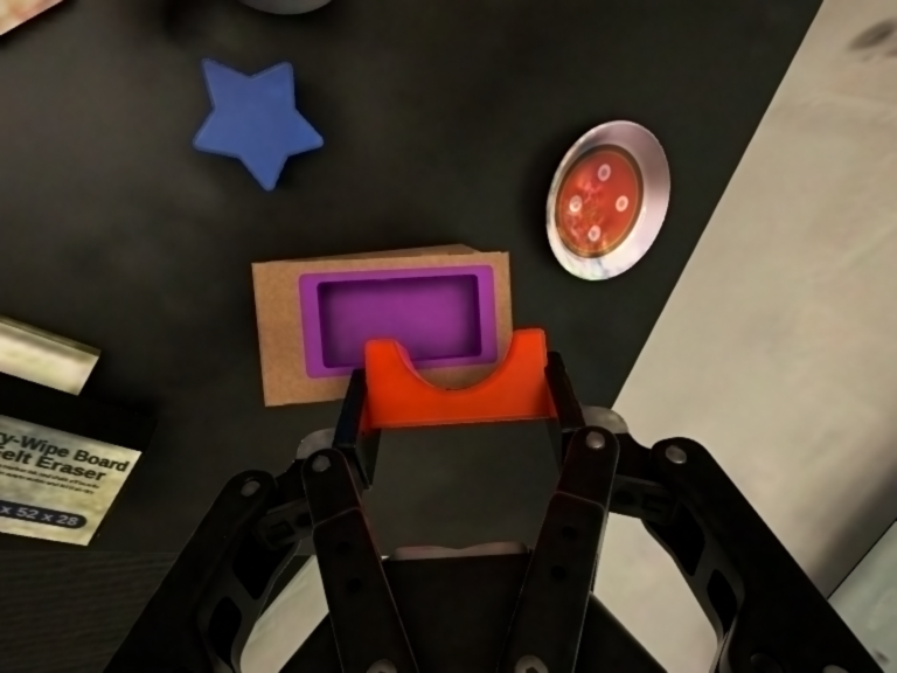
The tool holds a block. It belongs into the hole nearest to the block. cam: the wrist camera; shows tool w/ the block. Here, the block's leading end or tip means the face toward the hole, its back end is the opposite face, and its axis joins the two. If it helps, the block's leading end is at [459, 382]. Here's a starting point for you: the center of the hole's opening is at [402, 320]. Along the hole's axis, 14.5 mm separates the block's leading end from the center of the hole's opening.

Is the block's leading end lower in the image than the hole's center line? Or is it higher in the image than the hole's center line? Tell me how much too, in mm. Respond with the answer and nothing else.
Lower, 24.1 mm
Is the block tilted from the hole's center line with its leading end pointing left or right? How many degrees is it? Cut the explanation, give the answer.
Right, 13 degrees
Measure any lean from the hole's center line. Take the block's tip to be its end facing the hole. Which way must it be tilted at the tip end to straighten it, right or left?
left
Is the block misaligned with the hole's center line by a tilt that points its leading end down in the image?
Yes
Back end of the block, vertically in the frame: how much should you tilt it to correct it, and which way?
13°, down
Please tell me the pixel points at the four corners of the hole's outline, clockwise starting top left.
[316, 282], [477, 273], [482, 355], [323, 368]
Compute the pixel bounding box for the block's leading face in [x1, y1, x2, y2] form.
[382, 340, 540, 425]
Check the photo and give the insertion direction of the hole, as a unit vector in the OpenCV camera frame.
[-0.16, -0.07, 0.98]
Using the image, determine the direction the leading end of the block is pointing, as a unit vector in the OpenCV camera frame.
[0.06, 0.15, 0.99]
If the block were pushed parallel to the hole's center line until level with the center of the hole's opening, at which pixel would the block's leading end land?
[453, 376]
